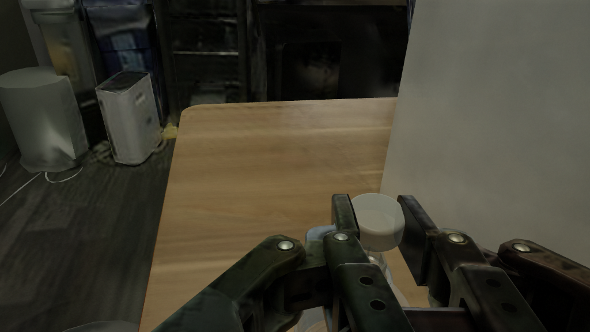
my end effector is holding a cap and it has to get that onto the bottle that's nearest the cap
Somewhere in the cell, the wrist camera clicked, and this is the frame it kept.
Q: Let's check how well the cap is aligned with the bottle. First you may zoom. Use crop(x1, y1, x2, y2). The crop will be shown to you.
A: crop(300, 180, 450, 330)
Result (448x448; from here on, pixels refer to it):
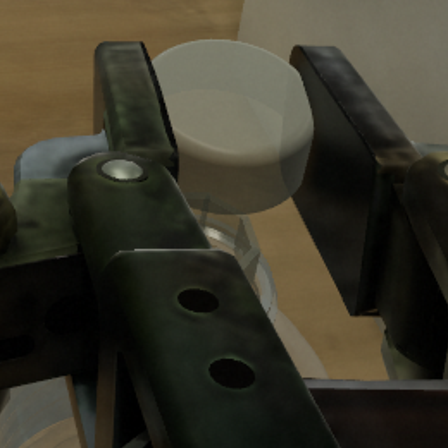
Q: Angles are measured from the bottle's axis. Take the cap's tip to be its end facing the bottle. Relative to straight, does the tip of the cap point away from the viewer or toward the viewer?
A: away
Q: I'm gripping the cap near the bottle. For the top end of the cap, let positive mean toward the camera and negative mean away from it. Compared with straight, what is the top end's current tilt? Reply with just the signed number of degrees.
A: 5.0
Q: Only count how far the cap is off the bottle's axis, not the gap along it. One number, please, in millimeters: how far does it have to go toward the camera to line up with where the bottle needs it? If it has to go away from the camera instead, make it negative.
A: -6.4 mm
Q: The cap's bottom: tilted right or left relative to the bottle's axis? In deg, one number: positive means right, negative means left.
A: 0.7
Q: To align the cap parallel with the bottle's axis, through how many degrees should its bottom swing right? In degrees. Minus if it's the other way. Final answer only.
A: -0.7
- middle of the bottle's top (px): (198, 233)
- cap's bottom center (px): (218, 148)
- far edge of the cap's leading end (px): (228, 91)
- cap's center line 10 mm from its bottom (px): (226, 98)
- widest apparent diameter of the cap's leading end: 178 px
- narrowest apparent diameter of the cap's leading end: 122 px
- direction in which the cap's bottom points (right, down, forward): [0.00, 0.80, 0.59]
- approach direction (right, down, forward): [-0.04, 0.85, 0.53]
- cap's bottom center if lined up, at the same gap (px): (219, 120)
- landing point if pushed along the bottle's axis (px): (196, 262)
